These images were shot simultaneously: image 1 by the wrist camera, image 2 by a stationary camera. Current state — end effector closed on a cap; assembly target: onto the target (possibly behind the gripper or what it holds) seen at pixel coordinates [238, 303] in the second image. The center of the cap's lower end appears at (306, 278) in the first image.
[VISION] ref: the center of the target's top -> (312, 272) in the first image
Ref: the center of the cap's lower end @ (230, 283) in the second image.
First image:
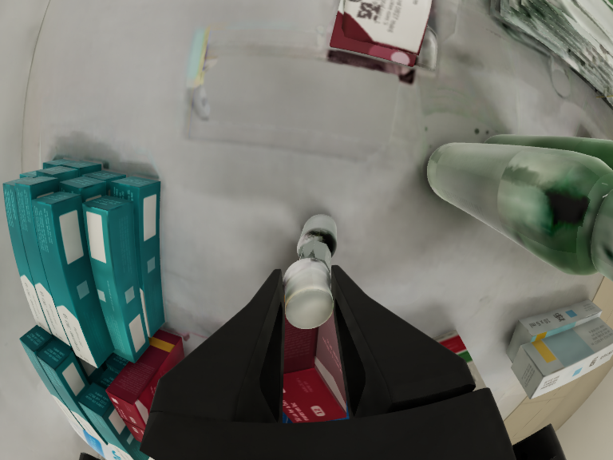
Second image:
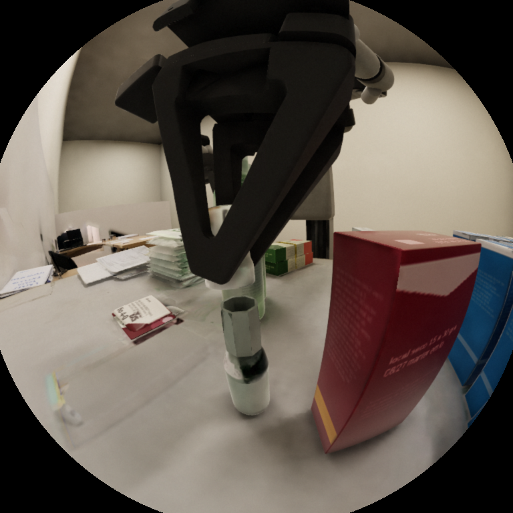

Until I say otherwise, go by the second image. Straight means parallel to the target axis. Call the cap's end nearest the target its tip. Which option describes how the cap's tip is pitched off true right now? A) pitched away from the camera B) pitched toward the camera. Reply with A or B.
B
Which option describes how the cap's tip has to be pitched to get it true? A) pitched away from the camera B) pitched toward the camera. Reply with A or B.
A
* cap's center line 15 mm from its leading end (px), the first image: (307, 292)
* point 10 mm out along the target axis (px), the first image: (311, 281)
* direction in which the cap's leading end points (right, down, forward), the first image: [-0.04, -0.22, 0.97]
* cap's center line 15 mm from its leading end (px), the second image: (226, 246)
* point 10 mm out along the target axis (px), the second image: (236, 281)
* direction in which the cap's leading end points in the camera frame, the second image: [0.09, 0.99, 0.06]
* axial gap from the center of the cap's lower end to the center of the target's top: 10 mm
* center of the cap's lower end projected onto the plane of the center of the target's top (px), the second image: (233, 305)
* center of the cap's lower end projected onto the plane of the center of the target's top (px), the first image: (308, 269)
